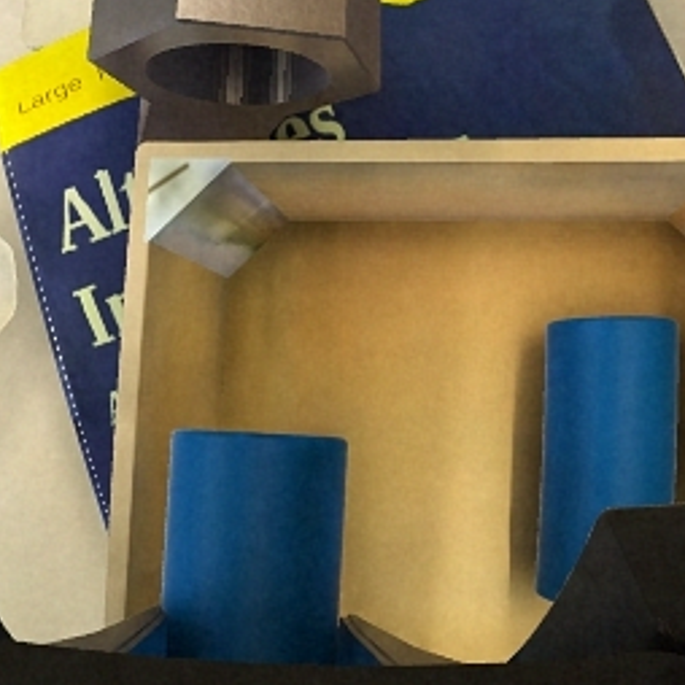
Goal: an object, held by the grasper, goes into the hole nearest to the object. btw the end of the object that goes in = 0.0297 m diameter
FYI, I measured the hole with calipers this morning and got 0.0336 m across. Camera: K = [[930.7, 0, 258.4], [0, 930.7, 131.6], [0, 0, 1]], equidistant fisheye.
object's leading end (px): (260, 433)
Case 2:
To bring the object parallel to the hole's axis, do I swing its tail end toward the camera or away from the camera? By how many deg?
away, 4°
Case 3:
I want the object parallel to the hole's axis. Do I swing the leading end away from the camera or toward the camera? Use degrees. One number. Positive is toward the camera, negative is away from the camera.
4
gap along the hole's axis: 6.23 cm
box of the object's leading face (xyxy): [172, 428, 348, 437]
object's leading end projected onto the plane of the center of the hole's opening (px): (275, 77)
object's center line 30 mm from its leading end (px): (250, 608)
